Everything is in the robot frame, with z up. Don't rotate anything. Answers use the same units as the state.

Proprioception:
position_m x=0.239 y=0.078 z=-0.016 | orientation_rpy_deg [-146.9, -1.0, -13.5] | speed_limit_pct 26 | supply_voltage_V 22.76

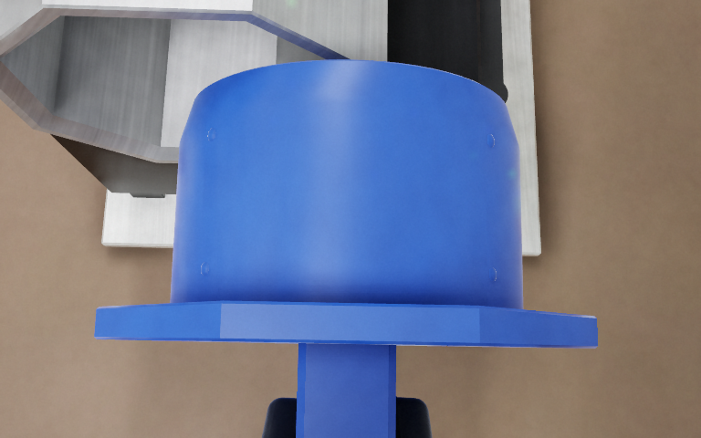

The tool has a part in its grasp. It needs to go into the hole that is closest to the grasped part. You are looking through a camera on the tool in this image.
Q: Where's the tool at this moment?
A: x=0.239 y=0.078 z=-0.016

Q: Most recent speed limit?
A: 26%
